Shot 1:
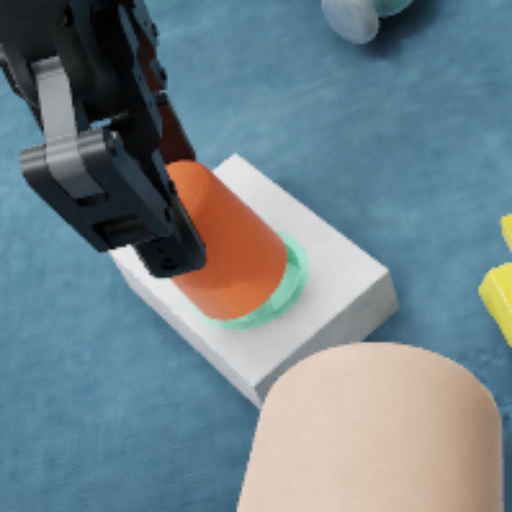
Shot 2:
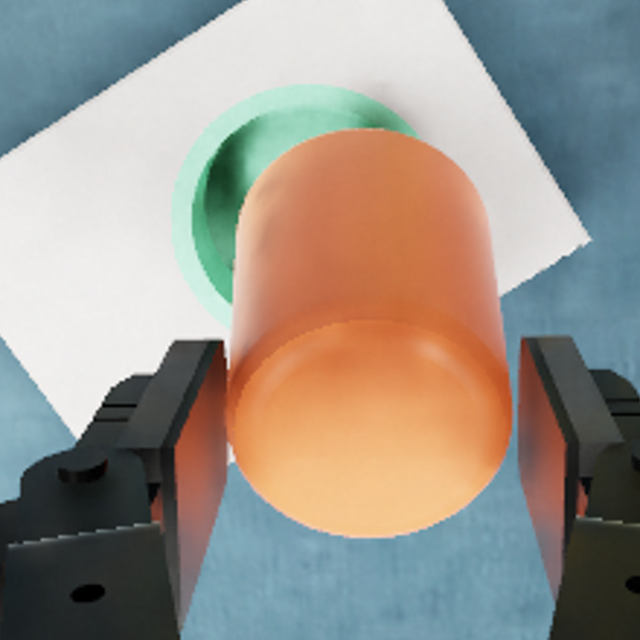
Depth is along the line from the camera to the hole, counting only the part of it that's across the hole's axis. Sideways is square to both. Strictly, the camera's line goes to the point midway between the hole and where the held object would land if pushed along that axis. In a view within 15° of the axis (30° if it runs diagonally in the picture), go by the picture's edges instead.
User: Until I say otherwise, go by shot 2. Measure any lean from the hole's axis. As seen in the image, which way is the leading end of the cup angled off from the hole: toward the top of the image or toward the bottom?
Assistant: top
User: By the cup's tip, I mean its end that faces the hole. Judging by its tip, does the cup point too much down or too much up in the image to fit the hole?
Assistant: up
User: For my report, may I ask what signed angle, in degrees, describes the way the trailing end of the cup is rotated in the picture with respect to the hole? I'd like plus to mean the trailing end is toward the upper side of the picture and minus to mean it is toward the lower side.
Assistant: -14.9°
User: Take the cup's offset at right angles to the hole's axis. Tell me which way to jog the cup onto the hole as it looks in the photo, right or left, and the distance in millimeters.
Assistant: Left, 11 millimeters
